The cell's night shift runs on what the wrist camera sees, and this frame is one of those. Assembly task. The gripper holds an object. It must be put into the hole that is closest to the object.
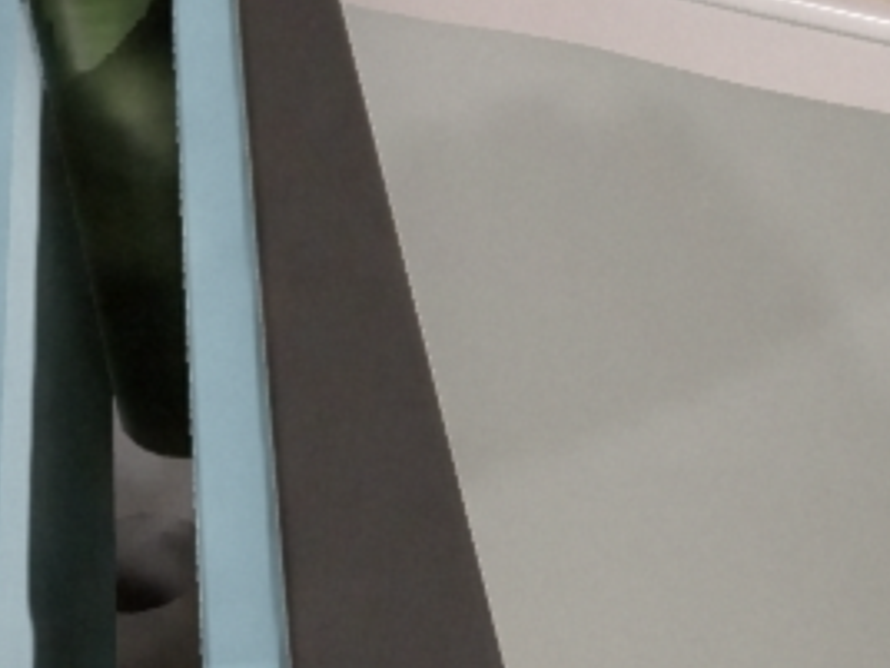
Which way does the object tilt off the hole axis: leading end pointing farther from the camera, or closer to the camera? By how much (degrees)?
Farther, 9°

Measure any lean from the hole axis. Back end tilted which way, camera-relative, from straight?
Toward the camera.

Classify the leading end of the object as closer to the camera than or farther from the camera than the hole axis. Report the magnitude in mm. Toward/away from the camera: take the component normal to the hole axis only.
Farther, 1.8 mm

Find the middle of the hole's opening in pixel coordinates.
[137, 561]

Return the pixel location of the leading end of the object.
[189, 428]

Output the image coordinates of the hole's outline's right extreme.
[211, 546]

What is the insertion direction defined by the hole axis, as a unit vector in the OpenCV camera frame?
[0.14, 0.86, 0.49]

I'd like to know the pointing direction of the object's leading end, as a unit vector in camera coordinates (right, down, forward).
[0.12, 0.77, 0.62]

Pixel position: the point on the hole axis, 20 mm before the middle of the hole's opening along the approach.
[80, 290]

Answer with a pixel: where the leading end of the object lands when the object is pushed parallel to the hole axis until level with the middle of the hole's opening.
[207, 528]

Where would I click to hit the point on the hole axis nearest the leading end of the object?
[116, 460]

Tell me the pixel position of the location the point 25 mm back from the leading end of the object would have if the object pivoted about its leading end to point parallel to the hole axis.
[123, 54]

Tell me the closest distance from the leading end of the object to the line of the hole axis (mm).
5.1 mm
